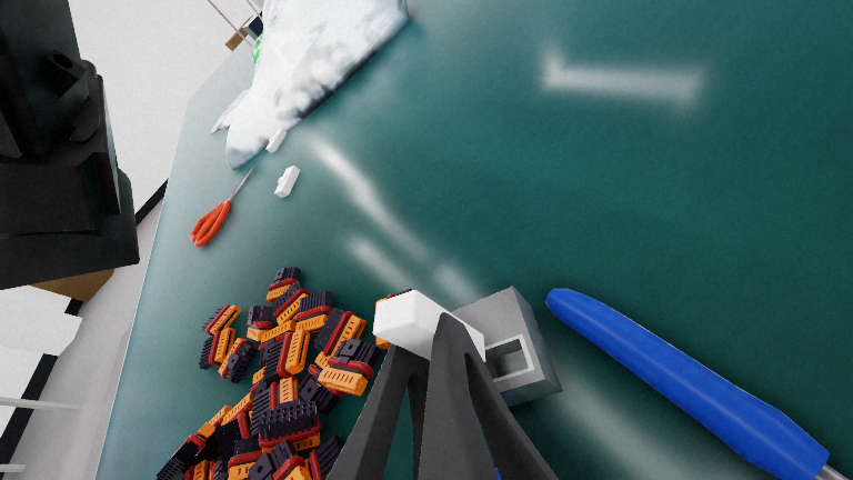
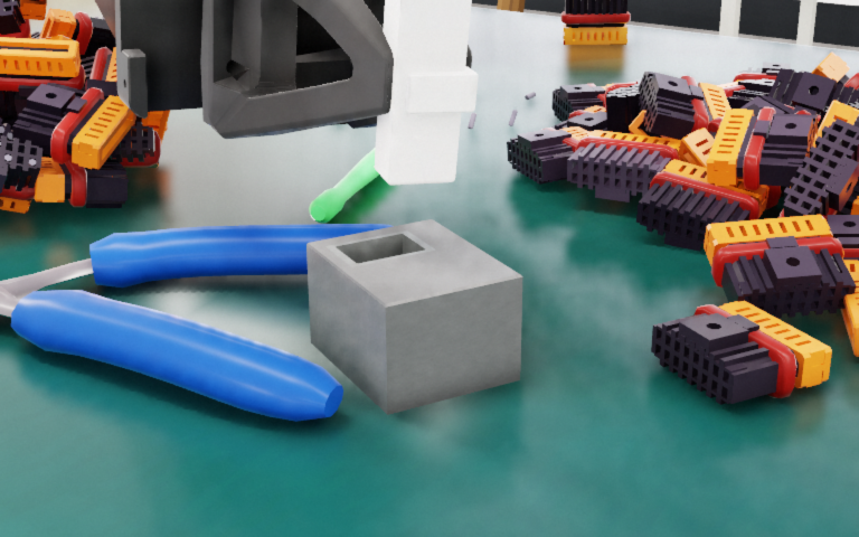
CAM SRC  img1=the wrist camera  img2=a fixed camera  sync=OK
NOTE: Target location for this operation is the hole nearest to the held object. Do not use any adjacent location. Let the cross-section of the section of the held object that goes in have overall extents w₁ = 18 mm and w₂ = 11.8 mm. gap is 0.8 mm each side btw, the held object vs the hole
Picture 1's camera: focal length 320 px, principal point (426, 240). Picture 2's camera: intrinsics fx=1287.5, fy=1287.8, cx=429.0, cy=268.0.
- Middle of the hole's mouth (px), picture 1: (503, 359)
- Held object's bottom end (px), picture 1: (466, 352)
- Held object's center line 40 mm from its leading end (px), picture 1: (407, 319)
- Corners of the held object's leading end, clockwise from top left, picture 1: (449, 343), (484, 335), (486, 363), (449, 370)
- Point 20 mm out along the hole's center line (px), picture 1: (485, 347)
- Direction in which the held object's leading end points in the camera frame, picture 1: [0.60, 0.51, 0.62]
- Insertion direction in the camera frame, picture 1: [0.54, 0.49, 0.68]
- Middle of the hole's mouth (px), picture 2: (380, 248)
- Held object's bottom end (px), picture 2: (414, 176)
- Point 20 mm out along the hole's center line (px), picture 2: (378, 174)
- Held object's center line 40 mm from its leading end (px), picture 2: (426, 20)
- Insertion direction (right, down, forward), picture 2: [0.01, 0.93, 0.38]
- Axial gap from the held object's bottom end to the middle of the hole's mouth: 18 mm
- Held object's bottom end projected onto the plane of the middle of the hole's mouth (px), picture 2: (414, 243)
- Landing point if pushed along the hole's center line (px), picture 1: (484, 362)

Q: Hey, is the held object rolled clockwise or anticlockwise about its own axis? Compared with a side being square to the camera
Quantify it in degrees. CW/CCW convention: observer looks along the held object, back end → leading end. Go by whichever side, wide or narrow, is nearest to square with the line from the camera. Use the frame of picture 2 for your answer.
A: Anticlockwise, 21°

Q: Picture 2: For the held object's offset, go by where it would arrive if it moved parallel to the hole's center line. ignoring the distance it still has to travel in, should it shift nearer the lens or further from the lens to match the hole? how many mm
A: nearer the lens, 3 mm

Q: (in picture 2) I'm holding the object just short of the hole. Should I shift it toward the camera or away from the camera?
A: I should shift it toward the camera.

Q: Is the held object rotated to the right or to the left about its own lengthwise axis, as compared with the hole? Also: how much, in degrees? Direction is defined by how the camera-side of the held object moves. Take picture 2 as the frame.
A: Left, 9°

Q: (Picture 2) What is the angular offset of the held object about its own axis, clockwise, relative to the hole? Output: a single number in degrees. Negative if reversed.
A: +9

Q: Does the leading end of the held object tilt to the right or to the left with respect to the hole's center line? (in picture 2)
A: Left

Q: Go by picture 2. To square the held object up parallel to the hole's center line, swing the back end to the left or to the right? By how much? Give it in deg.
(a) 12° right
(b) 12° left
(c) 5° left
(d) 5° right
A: c

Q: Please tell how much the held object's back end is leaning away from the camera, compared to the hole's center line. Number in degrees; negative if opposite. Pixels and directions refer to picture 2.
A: -1

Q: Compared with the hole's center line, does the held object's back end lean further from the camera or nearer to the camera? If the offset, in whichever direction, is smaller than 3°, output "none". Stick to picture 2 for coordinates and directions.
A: none

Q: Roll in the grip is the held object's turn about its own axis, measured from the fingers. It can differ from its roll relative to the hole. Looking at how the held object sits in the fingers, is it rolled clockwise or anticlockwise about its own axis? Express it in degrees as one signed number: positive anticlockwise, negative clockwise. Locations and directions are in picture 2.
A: -8
